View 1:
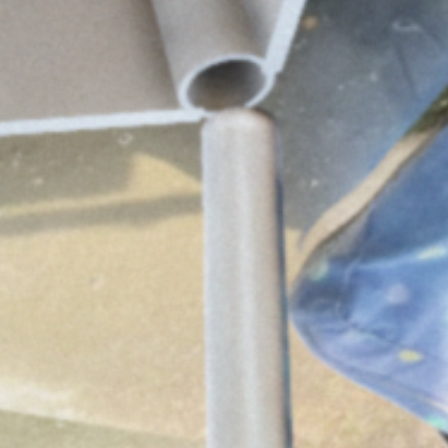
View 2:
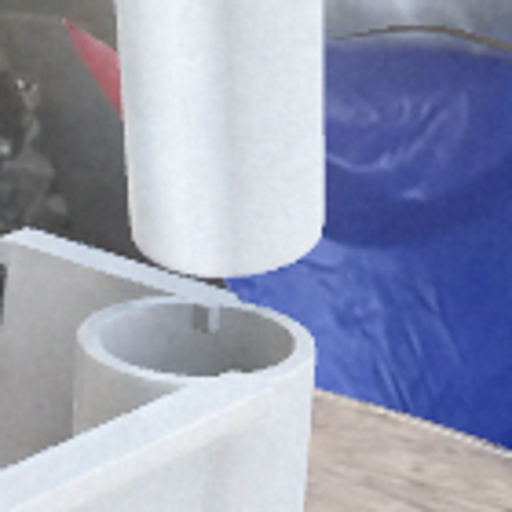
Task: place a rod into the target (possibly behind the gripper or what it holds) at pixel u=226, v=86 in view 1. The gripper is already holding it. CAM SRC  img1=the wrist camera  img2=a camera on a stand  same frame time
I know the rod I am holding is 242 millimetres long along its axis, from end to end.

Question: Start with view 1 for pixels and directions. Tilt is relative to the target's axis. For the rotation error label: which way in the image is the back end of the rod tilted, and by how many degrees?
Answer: Left, 12°
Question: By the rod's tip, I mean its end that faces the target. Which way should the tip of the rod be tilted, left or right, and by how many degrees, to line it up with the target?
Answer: Left, 12 degrees
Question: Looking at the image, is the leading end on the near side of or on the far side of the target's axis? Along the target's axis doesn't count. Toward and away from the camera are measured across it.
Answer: Far side
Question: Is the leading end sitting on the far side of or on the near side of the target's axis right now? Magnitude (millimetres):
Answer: Far side, 1.8 mm
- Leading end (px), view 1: [241, 128]
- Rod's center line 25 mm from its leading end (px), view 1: [244, 246]
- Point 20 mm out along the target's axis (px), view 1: [251, 175]
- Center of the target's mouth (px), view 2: [196, 337]
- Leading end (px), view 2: [227, 229]
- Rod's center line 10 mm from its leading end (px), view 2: [222, 104]
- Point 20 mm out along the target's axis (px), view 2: [209, 73]
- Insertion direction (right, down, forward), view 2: [-0.05, 0.85, 0.52]
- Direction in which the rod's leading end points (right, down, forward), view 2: [0.03, 0.74, 0.67]
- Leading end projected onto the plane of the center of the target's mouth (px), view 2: [221, 338]
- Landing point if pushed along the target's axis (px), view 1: [230, 91]
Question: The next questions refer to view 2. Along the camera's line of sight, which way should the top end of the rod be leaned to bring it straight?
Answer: Away from the camera
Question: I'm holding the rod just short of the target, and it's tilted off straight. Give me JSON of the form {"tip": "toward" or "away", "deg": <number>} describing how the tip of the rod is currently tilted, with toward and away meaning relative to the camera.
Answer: {"tip": "away", "deg": 11}
